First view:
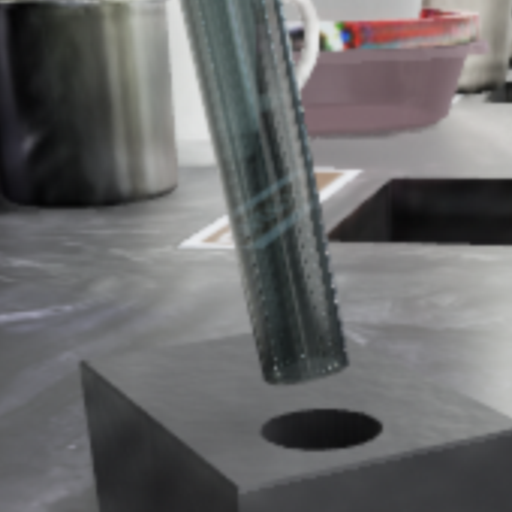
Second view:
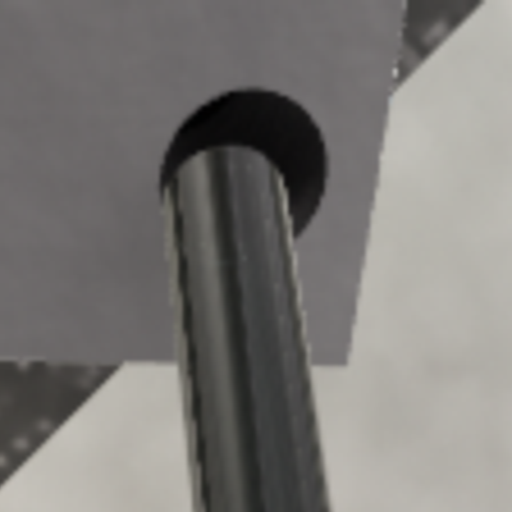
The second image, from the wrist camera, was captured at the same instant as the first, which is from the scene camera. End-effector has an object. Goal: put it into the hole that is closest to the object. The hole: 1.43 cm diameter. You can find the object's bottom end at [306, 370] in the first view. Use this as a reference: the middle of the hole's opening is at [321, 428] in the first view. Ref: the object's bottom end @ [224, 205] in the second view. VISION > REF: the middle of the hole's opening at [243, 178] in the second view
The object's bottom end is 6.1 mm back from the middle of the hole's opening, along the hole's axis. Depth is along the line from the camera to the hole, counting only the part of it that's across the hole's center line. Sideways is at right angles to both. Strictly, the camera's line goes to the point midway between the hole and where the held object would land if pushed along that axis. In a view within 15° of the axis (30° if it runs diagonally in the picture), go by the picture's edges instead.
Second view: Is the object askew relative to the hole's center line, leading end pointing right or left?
Right
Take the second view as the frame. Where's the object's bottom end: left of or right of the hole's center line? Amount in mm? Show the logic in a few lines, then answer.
Leading end at [224, 205], hole at [243, 178]
Gap along the axis ≈ 6.1 mm
Pushed straight in, it lands at [210, 180]
Its miss has a component of 29.8 px left
Scale that way ≈ 12.51 px/mm
Offset = 29.8 / 12.51 = 2.4 mm
Final answer: Left, 2.4 mm
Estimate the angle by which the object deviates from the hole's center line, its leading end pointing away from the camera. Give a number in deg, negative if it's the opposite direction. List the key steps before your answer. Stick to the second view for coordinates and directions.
Leading end at [224, 205]
30 mm back along its center line: [247, 390]
If it were straight, that would be at [295, 339]
The difference has a component of 18.0 px away from the camera
At about 12.21 px/mm, that's 18.0 / 12.21 = 1.5 mm
Its rear end leans asin(1.5 / 30) = 3° that way, so its leading end points toward the camera
Final answer: -3
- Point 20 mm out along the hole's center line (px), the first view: [315, 247]
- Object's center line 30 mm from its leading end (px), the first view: [247, 81]
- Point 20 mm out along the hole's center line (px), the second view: [290, 262]
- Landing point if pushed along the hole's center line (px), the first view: [308, 422]
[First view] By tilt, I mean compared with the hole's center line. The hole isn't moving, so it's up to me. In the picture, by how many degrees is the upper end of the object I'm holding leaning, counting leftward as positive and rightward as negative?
10°
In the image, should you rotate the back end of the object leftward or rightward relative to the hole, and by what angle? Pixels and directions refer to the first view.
Rightward, 10°
